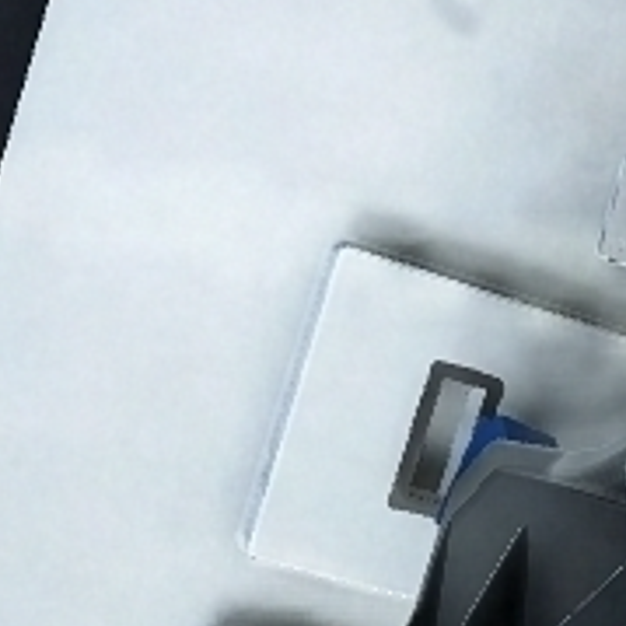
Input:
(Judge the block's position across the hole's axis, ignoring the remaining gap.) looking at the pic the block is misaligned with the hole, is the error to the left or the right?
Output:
to the right
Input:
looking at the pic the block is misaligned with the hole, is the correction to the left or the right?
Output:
to the left
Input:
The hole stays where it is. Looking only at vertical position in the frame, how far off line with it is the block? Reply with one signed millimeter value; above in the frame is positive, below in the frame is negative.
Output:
-5.3 mm
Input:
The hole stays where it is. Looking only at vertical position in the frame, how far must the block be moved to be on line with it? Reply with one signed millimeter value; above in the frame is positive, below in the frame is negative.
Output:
+5.3 mm
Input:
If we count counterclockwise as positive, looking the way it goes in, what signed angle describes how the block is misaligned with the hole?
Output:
-7°
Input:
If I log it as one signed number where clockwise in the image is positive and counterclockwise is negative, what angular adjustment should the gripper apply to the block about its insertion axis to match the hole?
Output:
-7°
